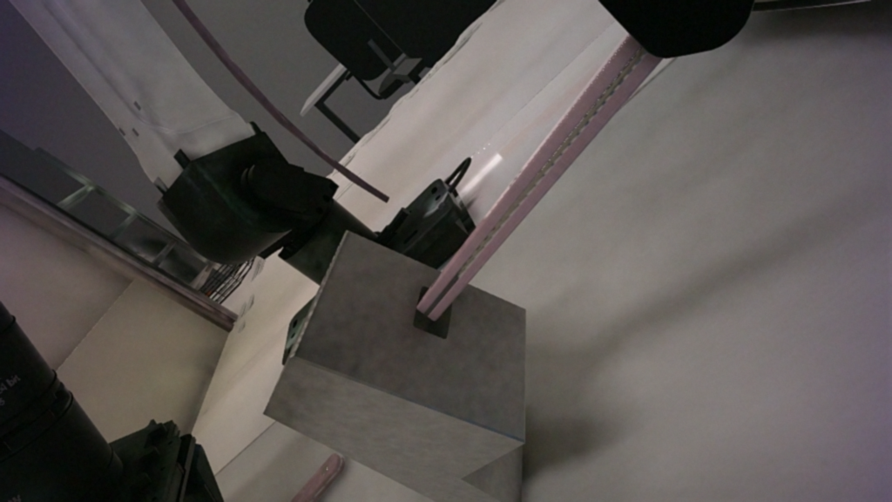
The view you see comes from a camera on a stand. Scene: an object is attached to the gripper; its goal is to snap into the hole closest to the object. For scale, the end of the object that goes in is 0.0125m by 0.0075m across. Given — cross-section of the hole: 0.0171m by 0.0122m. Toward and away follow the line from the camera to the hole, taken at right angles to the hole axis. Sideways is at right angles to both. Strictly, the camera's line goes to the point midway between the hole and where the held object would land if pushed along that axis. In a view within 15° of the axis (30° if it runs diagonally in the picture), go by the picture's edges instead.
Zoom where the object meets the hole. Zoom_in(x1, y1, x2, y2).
zoom_in(310, 220, 500, 410)
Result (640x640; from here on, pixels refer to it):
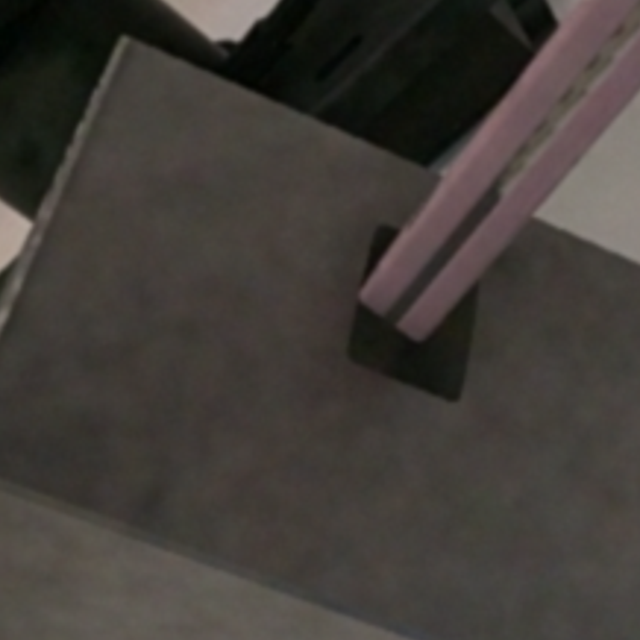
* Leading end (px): (401, 297)
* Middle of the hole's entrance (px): (417, 310)
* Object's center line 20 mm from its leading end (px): (496, 182)
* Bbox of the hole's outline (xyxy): [343, 219, 483, 406]
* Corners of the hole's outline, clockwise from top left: (376, 219), (483, 266), (461, 406), (343, 359)
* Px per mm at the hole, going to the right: 10.4
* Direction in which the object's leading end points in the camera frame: [-0.44, 0.59, 0.68]

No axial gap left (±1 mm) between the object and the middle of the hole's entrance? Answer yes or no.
Yes
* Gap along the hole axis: 0 mm
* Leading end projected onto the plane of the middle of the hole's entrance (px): (400, 298)

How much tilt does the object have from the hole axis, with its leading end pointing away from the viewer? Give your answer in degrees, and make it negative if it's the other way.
0.7

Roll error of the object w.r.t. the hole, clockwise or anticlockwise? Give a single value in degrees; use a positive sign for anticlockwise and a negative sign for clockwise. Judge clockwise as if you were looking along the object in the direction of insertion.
-16.4

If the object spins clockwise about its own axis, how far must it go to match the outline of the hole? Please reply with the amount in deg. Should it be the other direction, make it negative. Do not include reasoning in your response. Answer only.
-16.4

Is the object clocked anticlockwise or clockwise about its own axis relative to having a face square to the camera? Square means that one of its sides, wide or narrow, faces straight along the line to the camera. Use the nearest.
Anticlockwise
